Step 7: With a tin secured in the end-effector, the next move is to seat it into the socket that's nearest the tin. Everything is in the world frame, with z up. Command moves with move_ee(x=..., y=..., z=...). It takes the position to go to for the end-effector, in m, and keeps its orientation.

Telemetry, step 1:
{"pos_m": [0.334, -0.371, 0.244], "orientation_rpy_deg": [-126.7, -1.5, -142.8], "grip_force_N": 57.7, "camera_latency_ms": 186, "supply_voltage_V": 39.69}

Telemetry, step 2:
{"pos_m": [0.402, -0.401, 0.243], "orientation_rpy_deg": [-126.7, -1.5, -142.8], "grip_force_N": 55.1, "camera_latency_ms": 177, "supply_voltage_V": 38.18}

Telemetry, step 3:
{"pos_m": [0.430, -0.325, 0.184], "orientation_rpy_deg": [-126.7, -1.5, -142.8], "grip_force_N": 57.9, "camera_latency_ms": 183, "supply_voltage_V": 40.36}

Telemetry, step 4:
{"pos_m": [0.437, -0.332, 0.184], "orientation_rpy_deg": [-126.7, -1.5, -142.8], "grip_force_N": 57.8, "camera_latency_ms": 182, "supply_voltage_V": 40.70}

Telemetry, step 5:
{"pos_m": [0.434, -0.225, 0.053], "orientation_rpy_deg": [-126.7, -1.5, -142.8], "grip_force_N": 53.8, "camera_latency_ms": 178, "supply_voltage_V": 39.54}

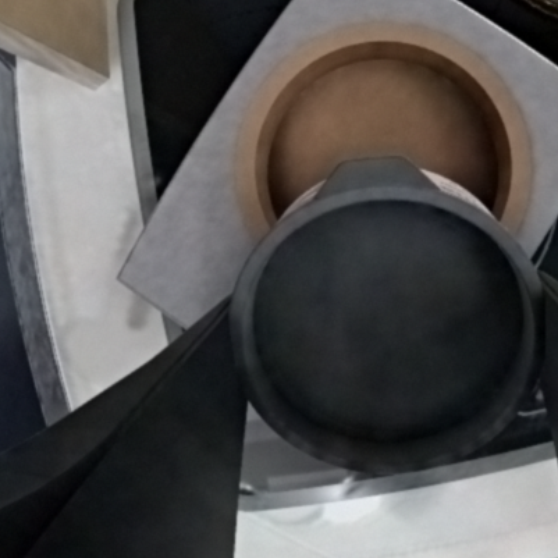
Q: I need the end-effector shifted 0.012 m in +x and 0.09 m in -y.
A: move_ee(x=0.446, y=-0.315, z=0.053)
